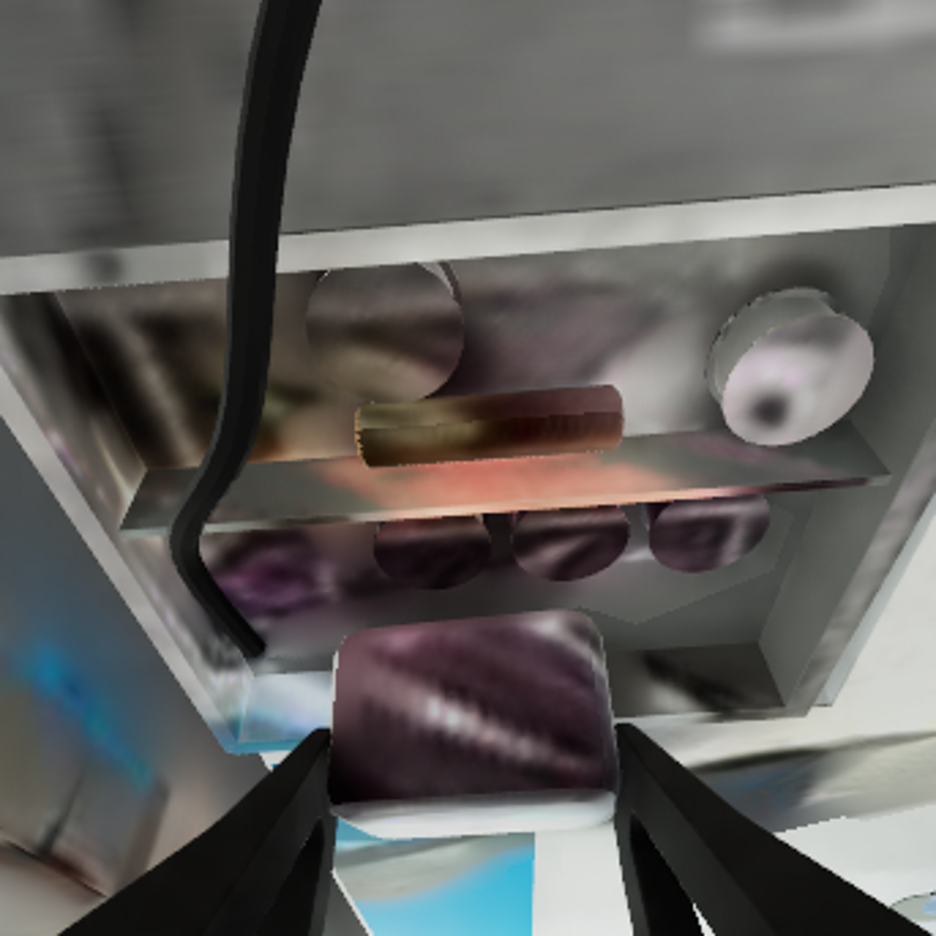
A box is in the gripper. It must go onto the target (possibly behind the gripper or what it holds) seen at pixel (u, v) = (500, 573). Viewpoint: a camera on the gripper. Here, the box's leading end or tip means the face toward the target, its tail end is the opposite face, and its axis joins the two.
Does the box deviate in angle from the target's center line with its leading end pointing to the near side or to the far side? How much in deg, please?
Near side, 13°
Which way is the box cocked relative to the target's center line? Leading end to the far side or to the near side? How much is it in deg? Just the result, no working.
Near side, 13°
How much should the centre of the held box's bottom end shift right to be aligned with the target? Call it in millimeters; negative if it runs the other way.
6.5
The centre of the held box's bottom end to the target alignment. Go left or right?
Right
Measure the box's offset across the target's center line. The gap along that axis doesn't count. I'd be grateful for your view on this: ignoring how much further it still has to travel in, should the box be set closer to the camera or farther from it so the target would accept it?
closer
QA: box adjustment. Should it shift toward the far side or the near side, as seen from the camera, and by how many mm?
Near side, 4.3 mm
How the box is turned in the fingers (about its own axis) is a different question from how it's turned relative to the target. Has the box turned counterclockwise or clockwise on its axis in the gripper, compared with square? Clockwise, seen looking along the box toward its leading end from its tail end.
Counterclockwise
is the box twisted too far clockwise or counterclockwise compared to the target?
counterclockwise
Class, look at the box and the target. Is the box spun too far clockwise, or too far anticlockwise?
anticlockwise
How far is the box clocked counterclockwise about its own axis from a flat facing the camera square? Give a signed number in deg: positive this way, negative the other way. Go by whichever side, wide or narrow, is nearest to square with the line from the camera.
9
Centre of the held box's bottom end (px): [472, 647]
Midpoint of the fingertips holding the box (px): [474, 751]
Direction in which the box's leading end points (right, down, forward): [-0.02, -0.86, 0.51]
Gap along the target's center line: 14.9 mm
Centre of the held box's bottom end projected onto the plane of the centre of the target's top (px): [469, 589]
